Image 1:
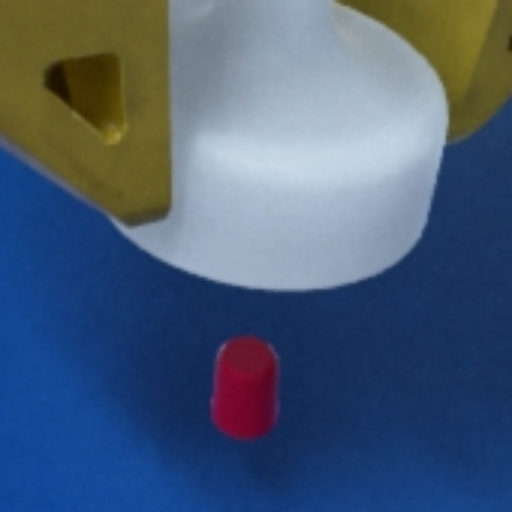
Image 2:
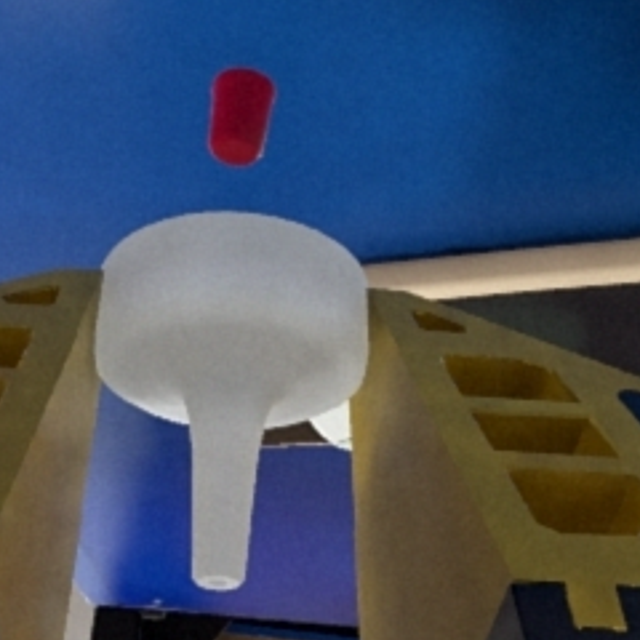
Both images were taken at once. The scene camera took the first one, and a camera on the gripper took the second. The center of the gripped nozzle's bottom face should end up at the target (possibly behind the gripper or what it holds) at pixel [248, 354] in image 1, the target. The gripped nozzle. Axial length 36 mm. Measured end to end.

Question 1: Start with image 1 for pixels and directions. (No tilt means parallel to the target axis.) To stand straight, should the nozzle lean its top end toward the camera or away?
toward

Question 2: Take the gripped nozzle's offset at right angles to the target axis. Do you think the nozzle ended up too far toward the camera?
No

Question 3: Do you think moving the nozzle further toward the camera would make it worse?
No
